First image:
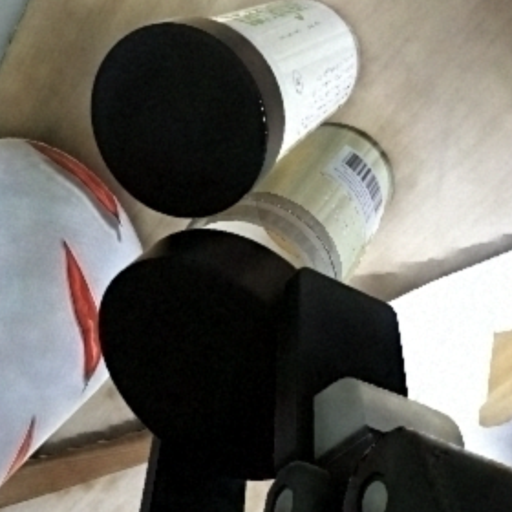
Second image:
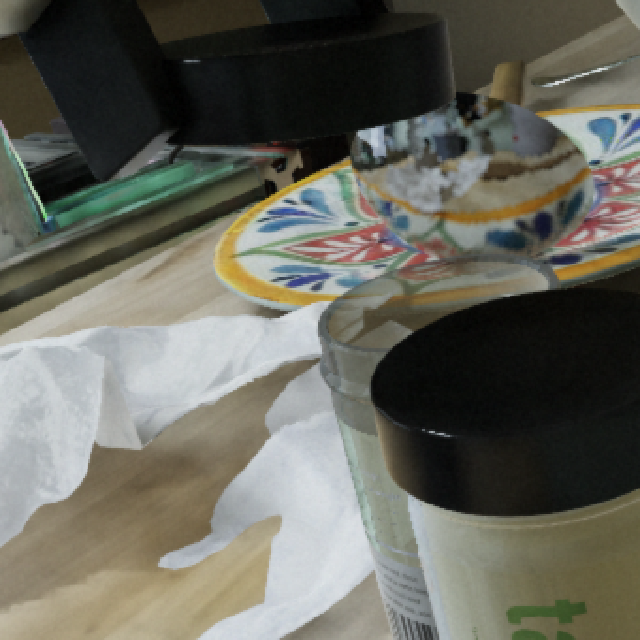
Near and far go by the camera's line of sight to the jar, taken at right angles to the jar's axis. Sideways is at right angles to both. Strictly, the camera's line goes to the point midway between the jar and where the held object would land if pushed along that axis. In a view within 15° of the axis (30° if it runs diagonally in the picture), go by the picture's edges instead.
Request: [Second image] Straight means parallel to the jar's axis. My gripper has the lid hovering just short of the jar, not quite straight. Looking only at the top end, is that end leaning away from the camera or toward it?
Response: Away from the camera.
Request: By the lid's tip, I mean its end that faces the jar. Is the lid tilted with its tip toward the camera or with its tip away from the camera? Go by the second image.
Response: It's tilted 3° with its tip toward the camera.
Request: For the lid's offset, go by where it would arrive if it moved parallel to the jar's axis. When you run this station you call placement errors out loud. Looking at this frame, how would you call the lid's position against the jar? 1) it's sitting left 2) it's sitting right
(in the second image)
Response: 1
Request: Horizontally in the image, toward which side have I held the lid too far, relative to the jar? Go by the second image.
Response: The left.
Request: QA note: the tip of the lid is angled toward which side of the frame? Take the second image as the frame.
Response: Left
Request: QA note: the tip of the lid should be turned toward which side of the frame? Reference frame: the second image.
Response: Right
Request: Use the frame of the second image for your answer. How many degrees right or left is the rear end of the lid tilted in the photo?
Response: 6° right.
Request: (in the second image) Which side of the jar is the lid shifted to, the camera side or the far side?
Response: The camera side, 12.1 mm.
